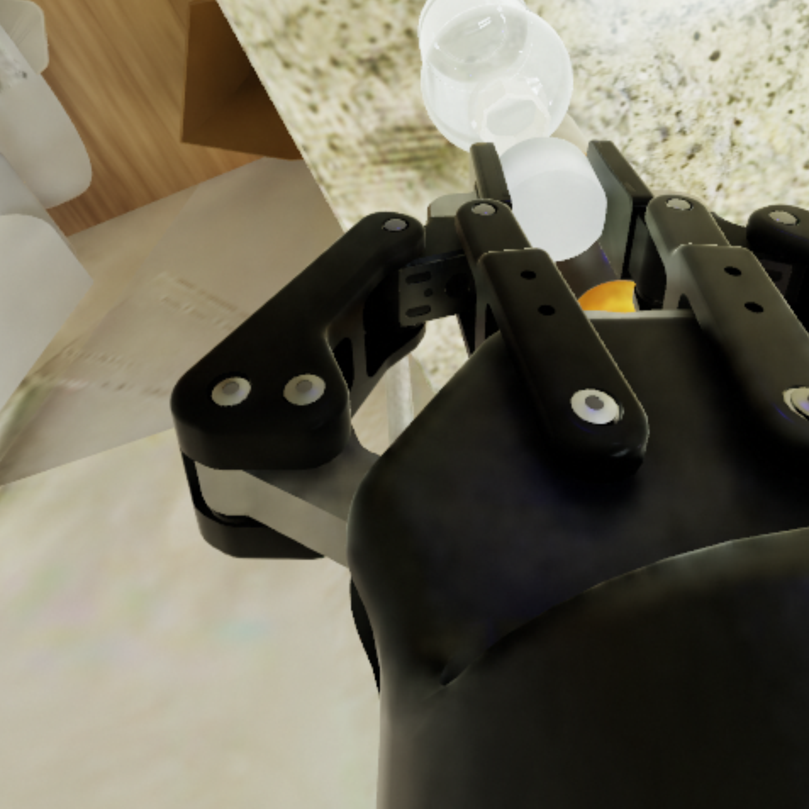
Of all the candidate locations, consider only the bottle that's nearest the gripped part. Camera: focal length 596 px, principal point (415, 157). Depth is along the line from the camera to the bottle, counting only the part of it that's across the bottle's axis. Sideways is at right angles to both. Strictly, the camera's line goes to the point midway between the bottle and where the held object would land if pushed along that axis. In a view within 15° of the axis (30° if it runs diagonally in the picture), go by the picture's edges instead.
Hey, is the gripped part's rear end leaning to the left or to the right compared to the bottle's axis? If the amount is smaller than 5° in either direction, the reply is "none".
none

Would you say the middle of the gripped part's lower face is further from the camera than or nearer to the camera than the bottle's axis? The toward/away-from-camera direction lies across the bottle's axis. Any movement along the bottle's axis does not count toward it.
further

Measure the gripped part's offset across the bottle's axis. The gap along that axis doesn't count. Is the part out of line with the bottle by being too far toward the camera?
No
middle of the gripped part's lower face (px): (539, 182)
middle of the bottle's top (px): (515, 127)
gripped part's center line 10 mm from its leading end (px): (546, 201)
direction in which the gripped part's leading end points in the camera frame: [0.00, -0.46, 0.89]
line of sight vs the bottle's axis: 23°
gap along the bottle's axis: 33 mm
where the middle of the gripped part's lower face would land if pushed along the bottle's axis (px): (520, 138)
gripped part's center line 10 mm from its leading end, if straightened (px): (547, 199)
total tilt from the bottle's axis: 3°
